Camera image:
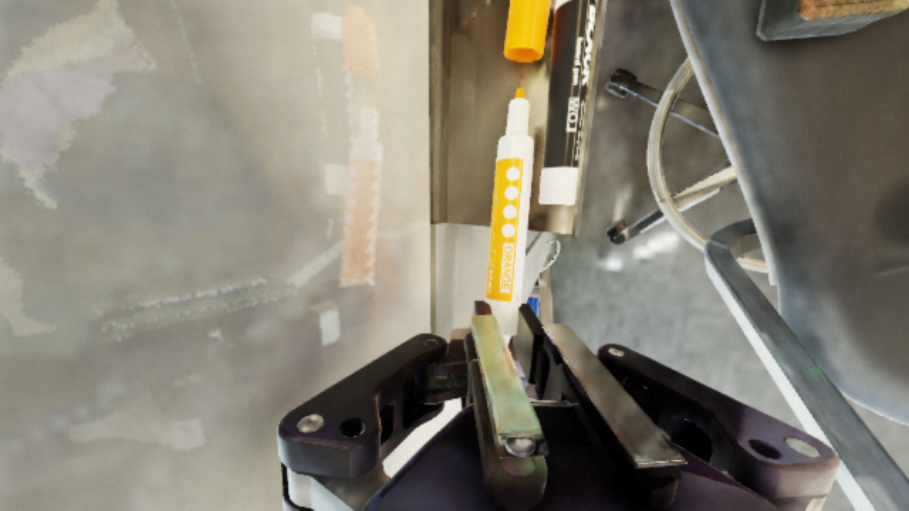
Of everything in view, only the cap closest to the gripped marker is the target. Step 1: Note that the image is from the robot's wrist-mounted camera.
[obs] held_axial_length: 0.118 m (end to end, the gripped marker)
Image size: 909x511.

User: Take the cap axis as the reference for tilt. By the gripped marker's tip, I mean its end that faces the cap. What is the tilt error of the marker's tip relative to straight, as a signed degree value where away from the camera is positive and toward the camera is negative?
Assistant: +13.0°
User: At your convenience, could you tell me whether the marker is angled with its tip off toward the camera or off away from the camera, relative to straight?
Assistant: Away
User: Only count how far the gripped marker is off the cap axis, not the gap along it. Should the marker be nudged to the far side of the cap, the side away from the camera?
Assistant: No
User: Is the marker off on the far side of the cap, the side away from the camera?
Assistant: Yes
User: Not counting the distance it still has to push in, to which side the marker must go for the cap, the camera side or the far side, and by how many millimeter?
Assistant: To the camera side, 4.7 mm.
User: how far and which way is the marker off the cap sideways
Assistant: 1.0 mm right
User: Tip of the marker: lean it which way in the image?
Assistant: Right
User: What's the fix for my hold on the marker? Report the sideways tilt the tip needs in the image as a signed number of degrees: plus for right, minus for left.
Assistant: 3.0°
